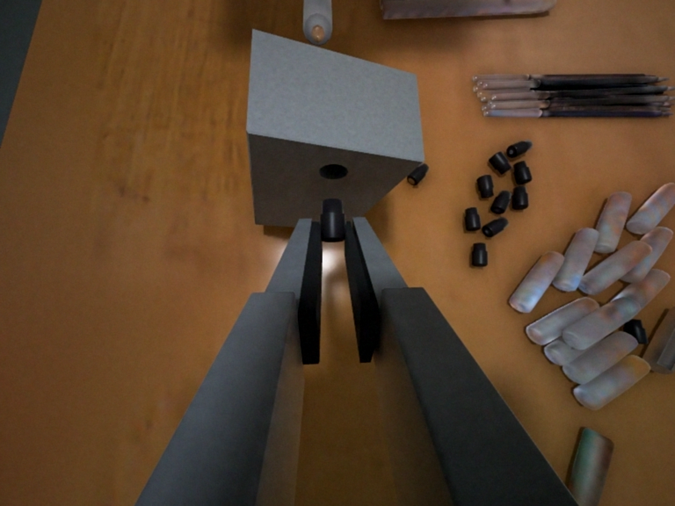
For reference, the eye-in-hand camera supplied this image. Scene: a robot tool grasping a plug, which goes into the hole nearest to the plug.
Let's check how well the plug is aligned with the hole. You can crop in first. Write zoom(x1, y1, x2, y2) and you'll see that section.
zoom(240, 130, 370, 260)
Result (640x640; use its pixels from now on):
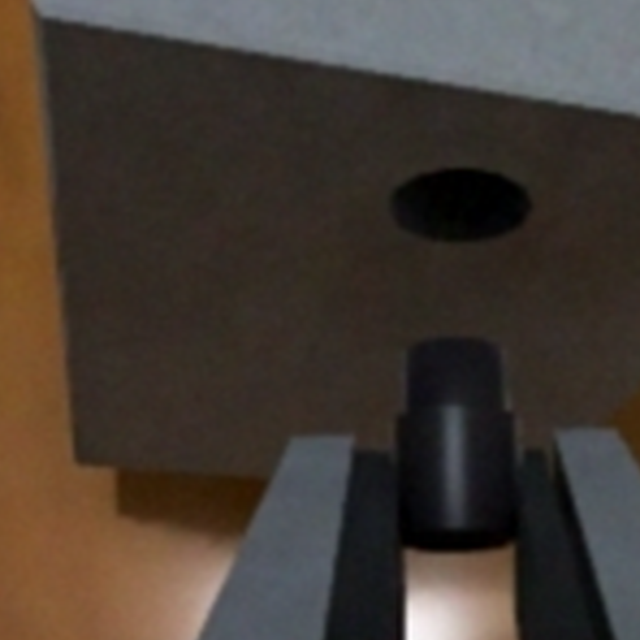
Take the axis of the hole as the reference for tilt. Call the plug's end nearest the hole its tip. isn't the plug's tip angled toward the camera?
yes
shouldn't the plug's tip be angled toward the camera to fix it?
no
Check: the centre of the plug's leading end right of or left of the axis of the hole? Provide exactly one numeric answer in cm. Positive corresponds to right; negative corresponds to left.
-0.1
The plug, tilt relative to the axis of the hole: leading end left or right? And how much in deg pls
0.3 degrees left
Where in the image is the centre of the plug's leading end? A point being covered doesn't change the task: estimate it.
(454, 352)
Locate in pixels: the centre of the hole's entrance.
(460, 207)
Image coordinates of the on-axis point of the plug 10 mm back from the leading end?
(457, 507)
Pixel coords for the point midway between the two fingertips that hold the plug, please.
(456, 531)
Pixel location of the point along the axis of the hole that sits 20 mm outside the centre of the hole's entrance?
(464, 503)
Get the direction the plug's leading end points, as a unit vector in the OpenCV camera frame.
[-0.02, -1.00, 0.09]
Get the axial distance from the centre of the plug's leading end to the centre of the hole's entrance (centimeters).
1.0
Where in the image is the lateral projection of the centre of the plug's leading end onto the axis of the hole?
(462, 349)
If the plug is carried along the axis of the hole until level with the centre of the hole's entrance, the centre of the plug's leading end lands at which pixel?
(452, 211)
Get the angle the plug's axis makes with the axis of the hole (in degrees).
6.2
